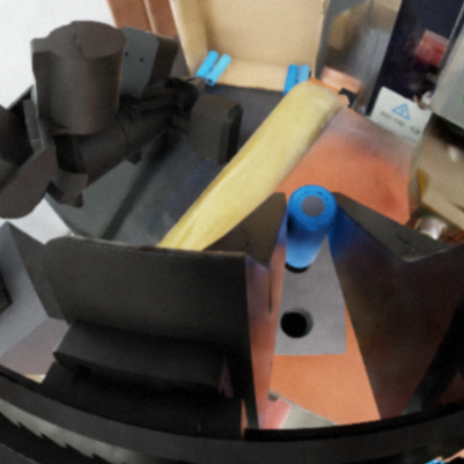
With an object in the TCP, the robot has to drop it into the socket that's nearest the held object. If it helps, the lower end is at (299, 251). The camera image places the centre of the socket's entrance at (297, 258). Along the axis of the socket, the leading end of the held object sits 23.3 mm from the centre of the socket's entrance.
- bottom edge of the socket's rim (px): (297, 273)
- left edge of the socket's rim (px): (281, 258)
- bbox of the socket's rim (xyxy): [281, 244, 312, 273]
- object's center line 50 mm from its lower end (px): (313, 205)
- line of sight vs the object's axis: 16°
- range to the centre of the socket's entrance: 16.1 cm
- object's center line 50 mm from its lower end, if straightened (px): (312, 205)
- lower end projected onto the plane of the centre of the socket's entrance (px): (295, 264)

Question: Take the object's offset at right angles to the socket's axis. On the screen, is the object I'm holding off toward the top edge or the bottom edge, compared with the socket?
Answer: bottom

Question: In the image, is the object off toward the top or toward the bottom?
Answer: Bottom

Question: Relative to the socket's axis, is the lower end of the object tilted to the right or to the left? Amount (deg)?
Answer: 0°

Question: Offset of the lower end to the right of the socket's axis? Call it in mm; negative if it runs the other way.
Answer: -1
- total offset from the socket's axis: 3 mm
